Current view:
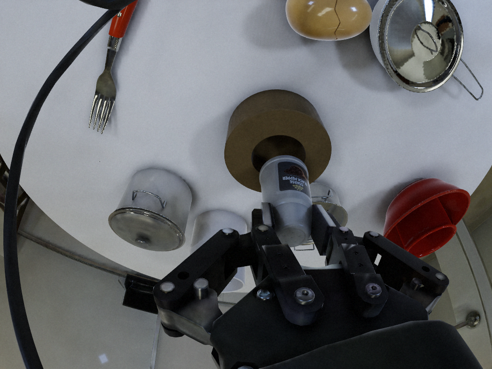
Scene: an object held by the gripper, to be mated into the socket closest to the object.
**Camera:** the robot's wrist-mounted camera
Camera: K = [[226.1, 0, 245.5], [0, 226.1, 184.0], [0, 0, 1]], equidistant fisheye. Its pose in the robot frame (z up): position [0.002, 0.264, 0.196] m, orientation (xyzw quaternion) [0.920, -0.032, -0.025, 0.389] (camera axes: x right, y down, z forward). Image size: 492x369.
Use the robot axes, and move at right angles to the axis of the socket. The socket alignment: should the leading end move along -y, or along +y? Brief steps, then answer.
Move right ≈ -2.2 mm, along [0.99, 0.13, 0.00]
Move farther from the camera ≈ -16.9 mm, along [0.13, -0.99, 0.00]
y: -2.2 × 0.13 + -16.9 × -0.99 = 16.4 mm
=> +y
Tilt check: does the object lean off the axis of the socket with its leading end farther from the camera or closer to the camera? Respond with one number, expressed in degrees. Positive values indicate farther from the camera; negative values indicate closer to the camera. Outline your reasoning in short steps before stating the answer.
Leading end at (283, 175)
50 mm back along its center line: (288, 214)
If it were straight, that would be at (289, 219)
The difference has a component of 4.7 px closer to the camera
At about 0.75 px/mm, that's 4.7 / 0.75 = 6.3 mm
Its rear end leans asin(6.3 / 50) = 7° that way, so its leading end points farther from the camera
=> 7
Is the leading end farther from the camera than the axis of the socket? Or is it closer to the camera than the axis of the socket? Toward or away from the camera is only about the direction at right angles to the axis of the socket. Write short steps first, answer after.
Leading end at (283, 175), socket at (278, 158)
Gap along the axis ≈ 5.2 mm
Pushed straight in, it lands at (283, 171)
Its miss has a component of 13.9 px farther from the camera
Scale that way ≈ 0.82 px/mm
Offset = 13.9 / 0.82 = 17.0 mm
=> farther
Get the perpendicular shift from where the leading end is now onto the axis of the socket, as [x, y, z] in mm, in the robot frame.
[-4.4, 16.4, 0.0]
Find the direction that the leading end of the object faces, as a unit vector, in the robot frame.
[0.02, -0.12, -0.99]
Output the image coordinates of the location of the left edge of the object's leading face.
(259, 178)
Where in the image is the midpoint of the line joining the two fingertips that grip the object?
(289, 215)
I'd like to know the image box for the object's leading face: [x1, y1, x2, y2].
[259, 154, 307, 193]
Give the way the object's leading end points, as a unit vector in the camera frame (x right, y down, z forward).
[0.05, -0.63, 0.78]
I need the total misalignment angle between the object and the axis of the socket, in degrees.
7
